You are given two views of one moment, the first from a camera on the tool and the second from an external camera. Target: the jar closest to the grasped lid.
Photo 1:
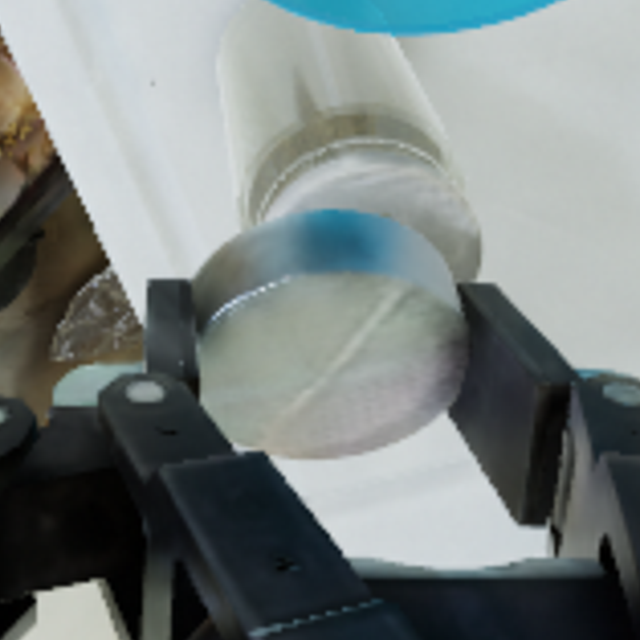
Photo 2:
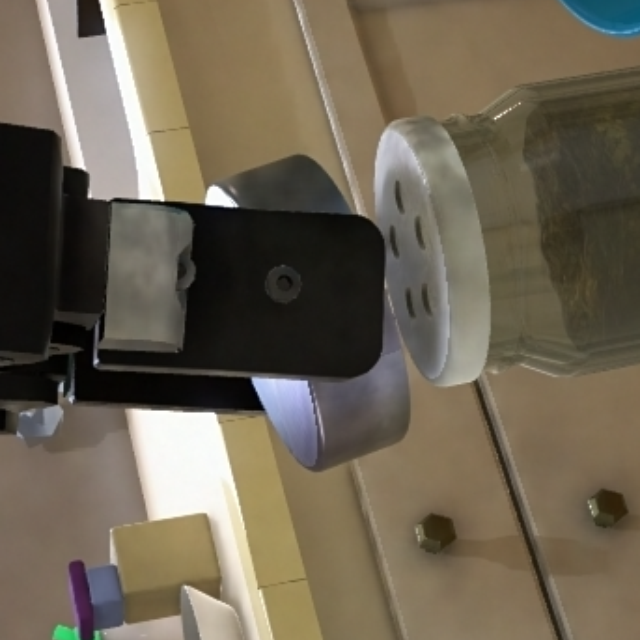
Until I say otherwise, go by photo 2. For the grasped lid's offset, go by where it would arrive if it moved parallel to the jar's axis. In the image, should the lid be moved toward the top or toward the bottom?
Top
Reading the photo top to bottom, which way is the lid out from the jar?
Toward the bottom
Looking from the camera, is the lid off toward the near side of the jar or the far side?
Far side
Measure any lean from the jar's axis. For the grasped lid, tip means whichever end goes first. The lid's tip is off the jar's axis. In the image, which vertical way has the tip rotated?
Up
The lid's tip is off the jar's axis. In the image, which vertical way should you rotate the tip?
Down
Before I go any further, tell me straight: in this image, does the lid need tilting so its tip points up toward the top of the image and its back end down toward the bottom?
No
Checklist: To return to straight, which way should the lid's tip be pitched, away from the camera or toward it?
The tip should be pitched 2° toward the camera.
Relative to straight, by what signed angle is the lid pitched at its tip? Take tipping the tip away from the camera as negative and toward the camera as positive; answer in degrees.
-2°
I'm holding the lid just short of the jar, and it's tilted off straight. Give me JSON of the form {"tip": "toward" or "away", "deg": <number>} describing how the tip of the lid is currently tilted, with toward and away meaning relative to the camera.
{"tip": "away", "deg": 2}
